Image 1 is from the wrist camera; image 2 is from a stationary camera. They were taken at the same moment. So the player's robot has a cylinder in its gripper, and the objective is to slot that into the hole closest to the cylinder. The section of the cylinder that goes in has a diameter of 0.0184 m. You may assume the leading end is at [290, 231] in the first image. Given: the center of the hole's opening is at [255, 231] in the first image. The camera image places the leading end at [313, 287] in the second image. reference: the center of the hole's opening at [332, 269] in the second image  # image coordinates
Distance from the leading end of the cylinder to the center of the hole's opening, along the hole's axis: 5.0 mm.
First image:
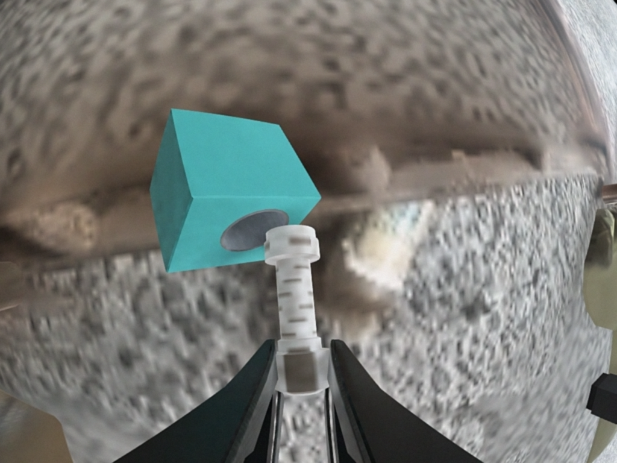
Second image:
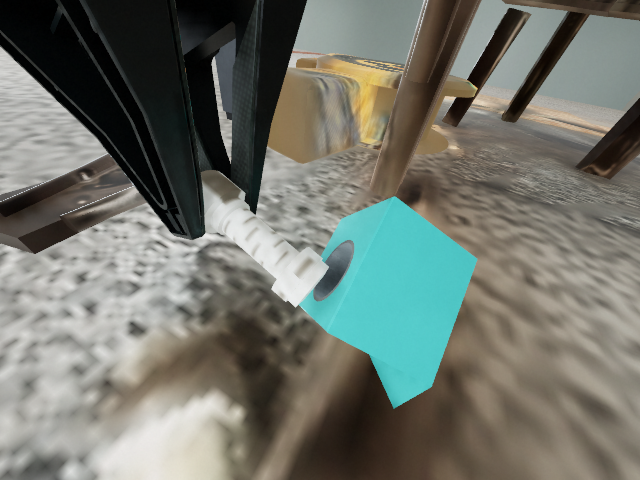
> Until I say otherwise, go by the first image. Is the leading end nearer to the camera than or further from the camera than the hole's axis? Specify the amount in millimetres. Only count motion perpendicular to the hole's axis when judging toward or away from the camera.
1.2 mm further
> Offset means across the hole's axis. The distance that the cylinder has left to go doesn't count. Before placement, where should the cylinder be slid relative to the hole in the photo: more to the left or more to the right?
It should be slid more to the left.
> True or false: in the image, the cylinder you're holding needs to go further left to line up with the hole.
True
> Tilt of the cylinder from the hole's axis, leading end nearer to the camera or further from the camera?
nearer
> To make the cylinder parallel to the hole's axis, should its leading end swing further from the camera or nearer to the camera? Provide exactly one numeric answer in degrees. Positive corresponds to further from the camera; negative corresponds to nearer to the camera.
+6
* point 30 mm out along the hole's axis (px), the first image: [289, 310]
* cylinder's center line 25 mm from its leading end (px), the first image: [296, 304]
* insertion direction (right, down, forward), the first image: [-0.42, -0.82, 0.39]
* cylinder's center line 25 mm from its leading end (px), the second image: [258, 240]
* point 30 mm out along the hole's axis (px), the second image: [261, 226]
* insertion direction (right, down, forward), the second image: [0.82, 0.52, 0.22]
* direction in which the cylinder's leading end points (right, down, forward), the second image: [0.77, 0.63, -0.12]
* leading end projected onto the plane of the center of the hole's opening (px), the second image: [326, 294]
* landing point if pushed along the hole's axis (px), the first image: [284, 220]
